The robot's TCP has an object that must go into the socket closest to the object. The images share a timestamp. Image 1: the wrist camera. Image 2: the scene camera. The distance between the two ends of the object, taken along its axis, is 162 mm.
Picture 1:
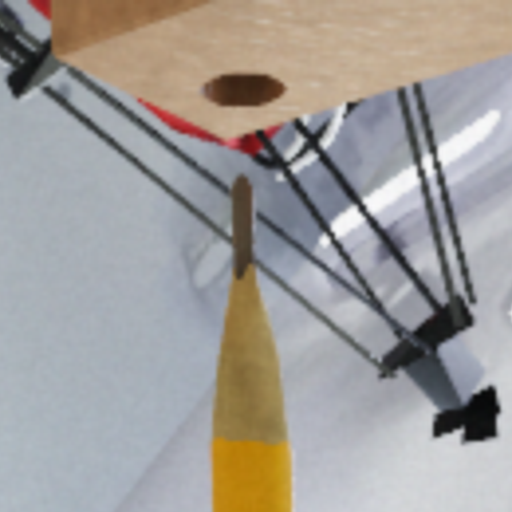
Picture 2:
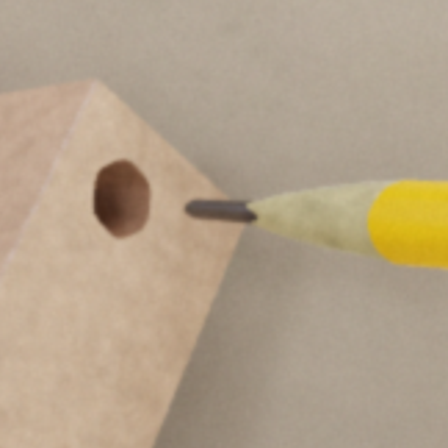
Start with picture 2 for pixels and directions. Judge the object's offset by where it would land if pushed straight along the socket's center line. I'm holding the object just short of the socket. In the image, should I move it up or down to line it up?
up
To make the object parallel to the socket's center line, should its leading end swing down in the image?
yes
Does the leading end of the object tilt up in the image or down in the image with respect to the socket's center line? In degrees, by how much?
up, 6°
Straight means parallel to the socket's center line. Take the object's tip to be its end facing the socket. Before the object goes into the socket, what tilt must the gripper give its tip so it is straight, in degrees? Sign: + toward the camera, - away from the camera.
-2°
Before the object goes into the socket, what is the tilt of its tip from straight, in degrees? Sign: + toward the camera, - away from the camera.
+2°
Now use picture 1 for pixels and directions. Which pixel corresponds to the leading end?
(241, 175)
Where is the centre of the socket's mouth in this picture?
(243, 90)
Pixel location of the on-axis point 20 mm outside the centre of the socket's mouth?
(250, 304)
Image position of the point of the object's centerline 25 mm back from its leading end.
(250, 438)
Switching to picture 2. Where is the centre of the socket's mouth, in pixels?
(122, 198)
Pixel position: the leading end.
(186, 208)
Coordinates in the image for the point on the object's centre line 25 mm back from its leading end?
(388, 221)
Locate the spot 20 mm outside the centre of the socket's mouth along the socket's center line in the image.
(262, 186)
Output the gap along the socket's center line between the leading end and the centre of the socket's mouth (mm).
8.5 mm
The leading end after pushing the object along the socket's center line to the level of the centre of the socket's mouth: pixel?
(129, 212)
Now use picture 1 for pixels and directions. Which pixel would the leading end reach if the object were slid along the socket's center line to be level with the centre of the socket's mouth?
(238, 83)
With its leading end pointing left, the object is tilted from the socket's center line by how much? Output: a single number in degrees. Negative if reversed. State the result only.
0
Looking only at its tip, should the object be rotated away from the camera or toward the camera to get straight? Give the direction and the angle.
Toward the camera, 6°
